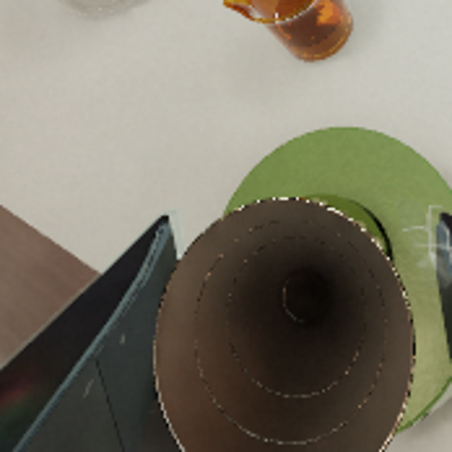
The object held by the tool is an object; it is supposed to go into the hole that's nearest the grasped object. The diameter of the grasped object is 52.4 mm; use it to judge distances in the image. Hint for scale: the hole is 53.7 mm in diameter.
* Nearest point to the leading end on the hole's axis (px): [315, 258]
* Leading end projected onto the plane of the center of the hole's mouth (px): [336, 270]

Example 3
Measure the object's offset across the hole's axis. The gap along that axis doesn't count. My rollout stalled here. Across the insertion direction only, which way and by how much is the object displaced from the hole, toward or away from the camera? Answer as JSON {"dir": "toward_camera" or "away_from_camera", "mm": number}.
{"dir": "toward_camera", "mm": 3.1}

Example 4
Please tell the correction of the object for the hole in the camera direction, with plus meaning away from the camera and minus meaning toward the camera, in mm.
+3.1 mm

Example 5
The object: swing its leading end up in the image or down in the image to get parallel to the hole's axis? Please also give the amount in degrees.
Down, 5°
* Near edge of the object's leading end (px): [388, 284]
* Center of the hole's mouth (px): [331, 264]

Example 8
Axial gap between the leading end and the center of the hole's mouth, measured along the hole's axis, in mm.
Hard to tell at this size: about 7 to 33 mm. A closer look would help.

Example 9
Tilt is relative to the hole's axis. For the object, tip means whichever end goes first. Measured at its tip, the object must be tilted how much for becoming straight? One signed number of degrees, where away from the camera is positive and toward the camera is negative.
-19°

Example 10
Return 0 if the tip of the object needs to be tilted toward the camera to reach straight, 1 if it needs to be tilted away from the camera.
0
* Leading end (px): [321, 265]
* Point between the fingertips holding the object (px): [288, 238]

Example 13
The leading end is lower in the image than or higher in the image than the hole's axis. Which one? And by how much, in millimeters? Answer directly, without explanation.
Lower, 1.6 mm

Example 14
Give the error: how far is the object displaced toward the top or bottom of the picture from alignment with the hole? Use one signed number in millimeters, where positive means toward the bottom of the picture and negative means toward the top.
+1.6 mm
